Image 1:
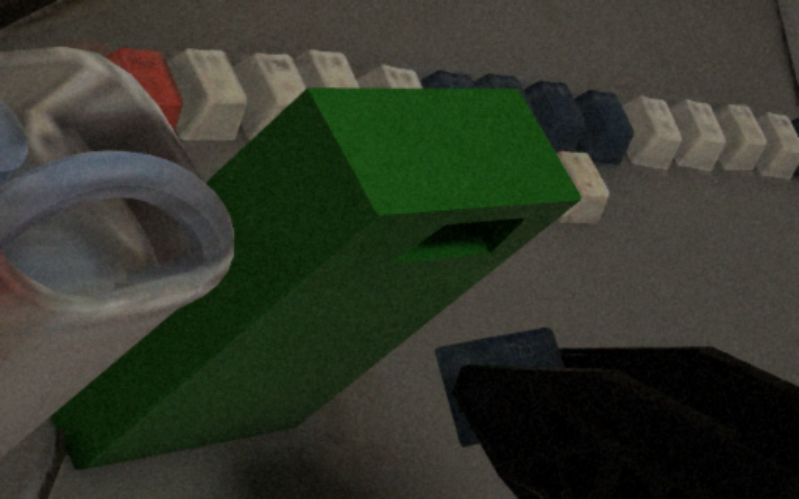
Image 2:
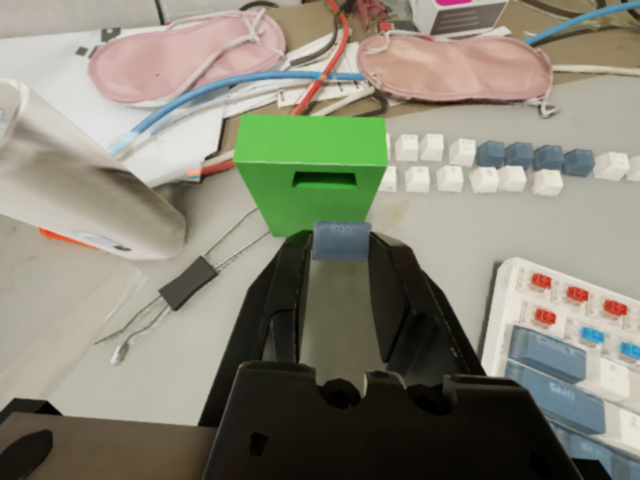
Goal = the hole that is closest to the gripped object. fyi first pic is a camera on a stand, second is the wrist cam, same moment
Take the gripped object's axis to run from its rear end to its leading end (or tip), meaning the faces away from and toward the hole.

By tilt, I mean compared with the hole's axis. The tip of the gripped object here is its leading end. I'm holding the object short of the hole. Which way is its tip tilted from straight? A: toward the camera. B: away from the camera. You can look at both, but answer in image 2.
A
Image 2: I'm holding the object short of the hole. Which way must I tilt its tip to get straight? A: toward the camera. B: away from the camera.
B
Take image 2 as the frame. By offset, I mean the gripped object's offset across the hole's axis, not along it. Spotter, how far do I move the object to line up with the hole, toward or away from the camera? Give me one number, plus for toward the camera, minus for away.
+9.5 mm
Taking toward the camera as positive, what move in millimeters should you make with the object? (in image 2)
9.5 mm
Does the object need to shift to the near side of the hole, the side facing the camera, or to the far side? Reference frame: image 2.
near
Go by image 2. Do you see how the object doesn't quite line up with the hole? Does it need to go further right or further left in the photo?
It needs to go further left.
